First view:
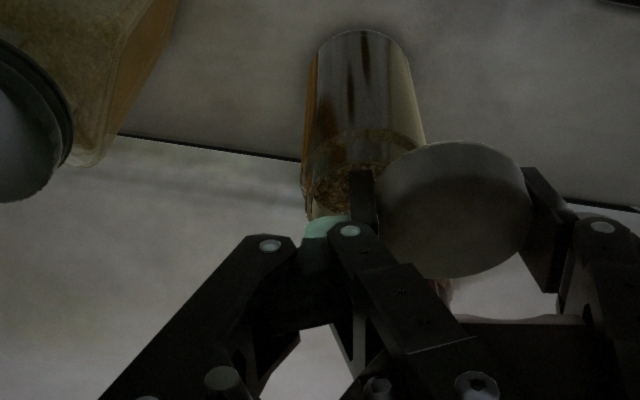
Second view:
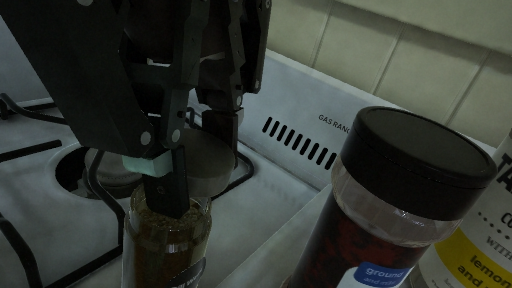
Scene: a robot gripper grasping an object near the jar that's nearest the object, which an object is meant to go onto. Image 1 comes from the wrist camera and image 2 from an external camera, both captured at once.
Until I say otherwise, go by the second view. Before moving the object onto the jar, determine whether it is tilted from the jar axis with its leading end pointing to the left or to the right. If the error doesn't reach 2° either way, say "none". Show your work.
Leading end at [190, 169]
10 mm back along its center line: [194, 155]
If it were straight, that would be at [192, 155]
The difference has a component of 1.3 px to the right
At about 1.89 px/mm, that's 1.3 / 1.89 = 0.7 mm
Its rear end leans asin(0.7 / 10) = 4° that way, so its leading end points to the left
Answer: left
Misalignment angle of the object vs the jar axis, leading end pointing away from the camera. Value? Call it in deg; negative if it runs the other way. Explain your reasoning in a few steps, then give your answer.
If it were straight, the object would be seen about 53° from end-on
It's seen about 51° from end-on
Its rear end leans 53 - 51 = 2° nearer to the camera, so its leading end points further from the camera
Answer: 2
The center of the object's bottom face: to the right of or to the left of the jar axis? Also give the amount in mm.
right, 6.6 mm
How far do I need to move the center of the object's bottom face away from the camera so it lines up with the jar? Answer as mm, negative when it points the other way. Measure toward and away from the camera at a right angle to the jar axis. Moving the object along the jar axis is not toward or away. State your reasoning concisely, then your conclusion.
The second view: leading end at [190, 169], jar at [172, 200]
The first view: leading end at [445, 198], jar at [367, 208]
Let g be the gap along the axis, d the offset away from the second view's camera, and s the offset to the right in the second view
s ≈ 6.6 mm
In the second view it looks 17.3 mm out along the axis: 0.74 g + 0.67 d - 0.02 s = 17.3
In the first view it looks -1.5 mm out along the axis: 0.67 g - 0.34 d + 0.66 s = -1.5
Solving: g = 2.9 mm, d = 22.9 mm
Answer: -22.9
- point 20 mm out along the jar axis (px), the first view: [370, 256]
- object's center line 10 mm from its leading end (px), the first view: [450, 224]
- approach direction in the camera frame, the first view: [0.02, -0.66, 0.75]
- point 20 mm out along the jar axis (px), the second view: [177, 167]
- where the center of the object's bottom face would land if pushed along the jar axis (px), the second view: [189, 174]
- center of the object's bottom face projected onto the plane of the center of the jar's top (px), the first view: [443, 192]
